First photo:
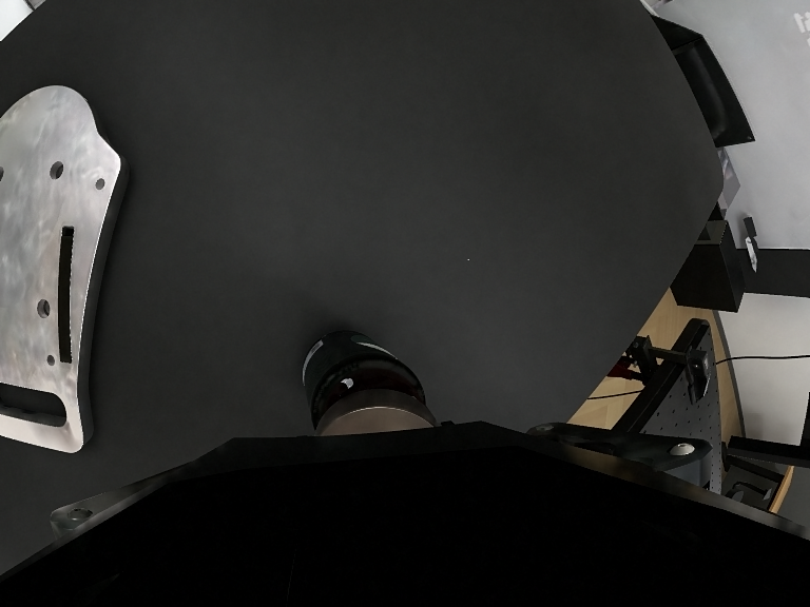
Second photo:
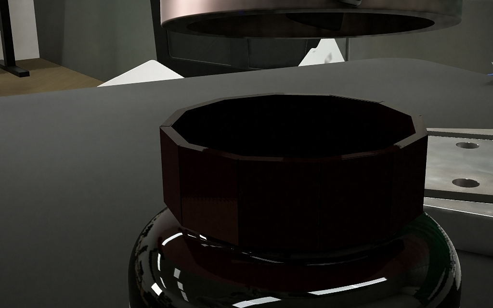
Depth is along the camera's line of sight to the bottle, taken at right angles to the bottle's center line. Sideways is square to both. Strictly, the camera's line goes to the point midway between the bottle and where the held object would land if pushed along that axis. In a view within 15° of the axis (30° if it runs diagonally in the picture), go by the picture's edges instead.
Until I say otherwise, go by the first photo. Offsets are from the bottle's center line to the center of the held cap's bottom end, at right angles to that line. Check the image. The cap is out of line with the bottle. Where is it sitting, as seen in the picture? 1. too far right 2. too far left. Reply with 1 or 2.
2
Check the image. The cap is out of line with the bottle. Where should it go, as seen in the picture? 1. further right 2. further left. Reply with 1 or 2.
1
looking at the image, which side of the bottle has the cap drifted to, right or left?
left
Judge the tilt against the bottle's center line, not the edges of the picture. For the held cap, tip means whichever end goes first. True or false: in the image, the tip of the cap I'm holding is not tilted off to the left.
True
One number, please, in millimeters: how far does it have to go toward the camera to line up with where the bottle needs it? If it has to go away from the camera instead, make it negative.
-4.9 mm
